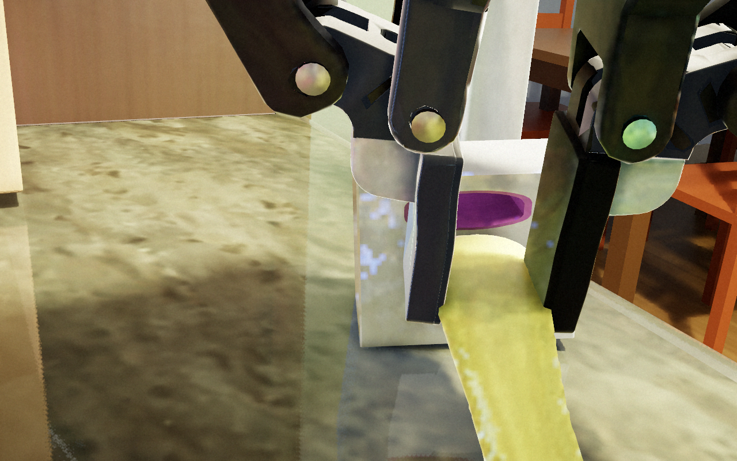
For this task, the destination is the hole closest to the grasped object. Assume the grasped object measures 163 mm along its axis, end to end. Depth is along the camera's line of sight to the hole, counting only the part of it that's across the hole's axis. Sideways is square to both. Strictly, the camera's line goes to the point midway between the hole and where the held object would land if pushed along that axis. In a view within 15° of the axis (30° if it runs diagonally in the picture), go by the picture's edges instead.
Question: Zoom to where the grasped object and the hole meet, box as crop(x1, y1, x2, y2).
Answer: crop(310, 111, 660, 461)
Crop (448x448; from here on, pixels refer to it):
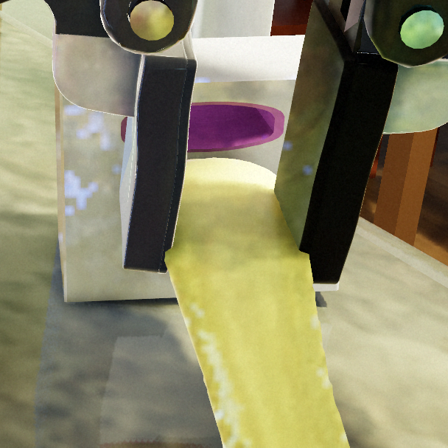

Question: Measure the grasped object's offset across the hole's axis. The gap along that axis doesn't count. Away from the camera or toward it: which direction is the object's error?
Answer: Away from the camera.

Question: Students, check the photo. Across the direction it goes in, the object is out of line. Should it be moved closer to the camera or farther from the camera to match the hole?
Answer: Closer

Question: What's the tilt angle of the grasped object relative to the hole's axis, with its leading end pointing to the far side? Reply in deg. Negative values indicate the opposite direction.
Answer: +3

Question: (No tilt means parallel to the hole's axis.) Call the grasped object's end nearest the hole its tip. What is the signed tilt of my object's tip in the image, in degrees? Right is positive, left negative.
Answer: 2°

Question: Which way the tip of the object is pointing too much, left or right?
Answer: It points too much to the right.

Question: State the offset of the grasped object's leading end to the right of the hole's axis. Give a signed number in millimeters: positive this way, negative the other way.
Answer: -2.1

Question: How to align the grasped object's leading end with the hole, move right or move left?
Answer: Right

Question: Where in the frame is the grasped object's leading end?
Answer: (208, 162)

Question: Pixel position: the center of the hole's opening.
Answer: (202, 127)

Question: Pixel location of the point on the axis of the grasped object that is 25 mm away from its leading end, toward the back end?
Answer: (229, 218)

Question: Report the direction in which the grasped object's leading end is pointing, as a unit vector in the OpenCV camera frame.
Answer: [-0.01, -0.34, 0.94]

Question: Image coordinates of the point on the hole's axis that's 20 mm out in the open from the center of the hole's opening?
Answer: (223, 166)

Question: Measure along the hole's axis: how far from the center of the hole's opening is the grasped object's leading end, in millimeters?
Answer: 10.0 mm

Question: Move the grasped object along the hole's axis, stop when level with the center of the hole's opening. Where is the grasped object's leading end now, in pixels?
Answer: (198, 143)

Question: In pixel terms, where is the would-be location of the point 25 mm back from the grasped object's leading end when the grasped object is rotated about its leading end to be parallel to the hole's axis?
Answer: (237, 221)
